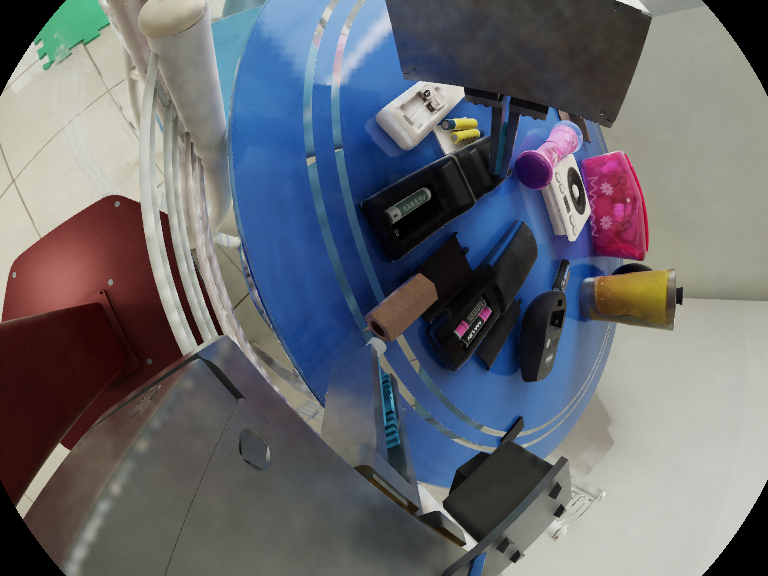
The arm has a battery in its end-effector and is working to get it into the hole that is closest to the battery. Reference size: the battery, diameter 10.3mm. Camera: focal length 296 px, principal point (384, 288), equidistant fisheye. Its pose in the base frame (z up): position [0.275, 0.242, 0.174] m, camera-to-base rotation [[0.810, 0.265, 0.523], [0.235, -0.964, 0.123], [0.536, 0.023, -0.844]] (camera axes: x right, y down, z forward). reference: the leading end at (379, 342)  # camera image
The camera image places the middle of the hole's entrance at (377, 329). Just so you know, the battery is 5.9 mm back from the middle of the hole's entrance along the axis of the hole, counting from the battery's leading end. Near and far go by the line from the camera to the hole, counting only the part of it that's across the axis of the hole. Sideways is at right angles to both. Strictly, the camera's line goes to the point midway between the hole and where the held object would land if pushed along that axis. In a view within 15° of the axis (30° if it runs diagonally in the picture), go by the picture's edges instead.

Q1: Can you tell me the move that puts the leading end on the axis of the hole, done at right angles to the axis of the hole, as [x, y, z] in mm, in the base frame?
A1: [-2.8, 2.4, -7.3]

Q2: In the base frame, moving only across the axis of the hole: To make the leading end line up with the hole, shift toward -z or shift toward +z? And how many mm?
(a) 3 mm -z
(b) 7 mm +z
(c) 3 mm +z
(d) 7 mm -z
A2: d

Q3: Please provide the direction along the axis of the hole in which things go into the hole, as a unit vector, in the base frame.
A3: [0.64, 0.77, 0.00]

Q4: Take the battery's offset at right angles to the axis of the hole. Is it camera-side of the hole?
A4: Yes.

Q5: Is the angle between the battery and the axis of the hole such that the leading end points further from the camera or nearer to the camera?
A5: Further

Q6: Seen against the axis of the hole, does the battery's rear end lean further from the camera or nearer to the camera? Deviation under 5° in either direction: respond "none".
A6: Nearer

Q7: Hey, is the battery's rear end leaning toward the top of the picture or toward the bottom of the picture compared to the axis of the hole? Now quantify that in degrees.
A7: 8° down

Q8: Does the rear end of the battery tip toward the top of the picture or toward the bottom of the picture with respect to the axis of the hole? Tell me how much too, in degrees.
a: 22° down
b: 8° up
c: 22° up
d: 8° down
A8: d

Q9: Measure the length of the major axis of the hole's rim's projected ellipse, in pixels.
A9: 20

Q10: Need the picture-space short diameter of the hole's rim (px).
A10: 7

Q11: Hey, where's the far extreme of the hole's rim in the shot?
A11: (375, 331)

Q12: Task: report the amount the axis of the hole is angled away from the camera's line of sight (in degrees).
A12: 71

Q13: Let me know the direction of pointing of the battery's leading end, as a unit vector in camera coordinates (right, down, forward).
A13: [0.52, -0.58, 0.63]

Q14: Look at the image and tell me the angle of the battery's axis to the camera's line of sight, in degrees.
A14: 60

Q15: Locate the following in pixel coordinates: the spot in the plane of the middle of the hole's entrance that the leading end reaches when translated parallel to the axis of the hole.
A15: (387, 335)
